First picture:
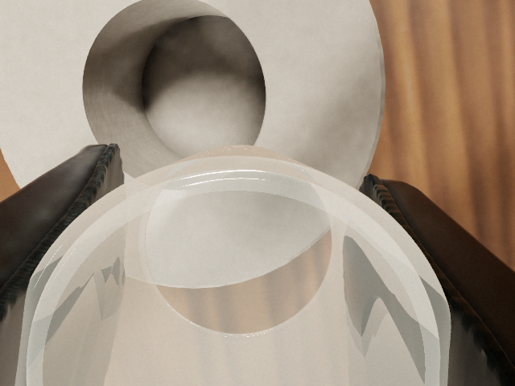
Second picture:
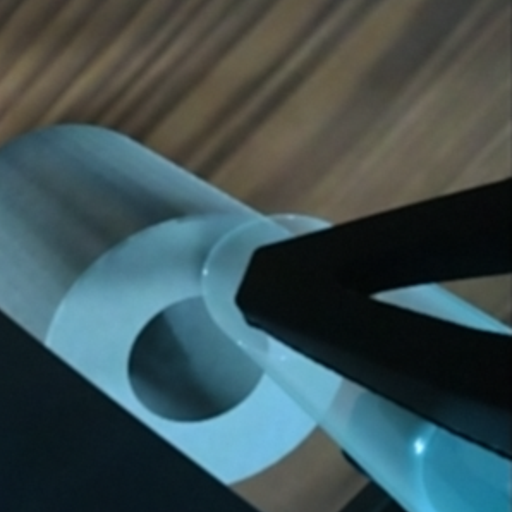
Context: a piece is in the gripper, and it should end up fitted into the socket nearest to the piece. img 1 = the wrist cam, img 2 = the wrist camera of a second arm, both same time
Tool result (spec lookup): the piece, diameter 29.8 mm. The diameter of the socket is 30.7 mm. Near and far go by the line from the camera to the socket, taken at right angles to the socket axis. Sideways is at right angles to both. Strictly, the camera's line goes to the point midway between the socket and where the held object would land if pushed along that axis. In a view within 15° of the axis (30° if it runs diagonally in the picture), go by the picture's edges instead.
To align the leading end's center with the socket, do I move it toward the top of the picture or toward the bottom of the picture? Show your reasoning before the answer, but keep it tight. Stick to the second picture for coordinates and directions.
Leading end at [288, 287], socket at [198, 360]
Gap along the axis ≈ 8.6 mm
Pushed straight in, it lands at [245, 258]
Its miss has a component of 110.0 px toward the top of the picture
Scale that way ≈ 4.77 px/mm
Offset = 110.0 / 4.77 = 23.1 mm
Final answer: down
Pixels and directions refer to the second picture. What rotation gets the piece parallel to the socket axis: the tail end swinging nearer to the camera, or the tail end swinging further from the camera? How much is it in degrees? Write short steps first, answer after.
If it were straight, the piece would be seen about 55° from end-on
It's seen about 43° from end-on
Its tail end leans 55 - 43 = 12° nearer to the camera, so its leading end points further from the camera
Final answer: further, 12°
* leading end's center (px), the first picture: [239, 244]
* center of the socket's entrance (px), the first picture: [171, 97]
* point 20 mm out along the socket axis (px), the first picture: [117, 104]
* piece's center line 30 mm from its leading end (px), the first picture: [237, 319]
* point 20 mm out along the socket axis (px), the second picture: [297, 448]
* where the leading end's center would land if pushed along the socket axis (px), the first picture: [249, 226]
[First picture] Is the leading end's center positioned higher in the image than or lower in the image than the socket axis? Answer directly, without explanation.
lower
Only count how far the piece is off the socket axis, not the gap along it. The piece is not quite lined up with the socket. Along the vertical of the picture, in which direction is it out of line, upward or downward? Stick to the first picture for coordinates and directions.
Downward
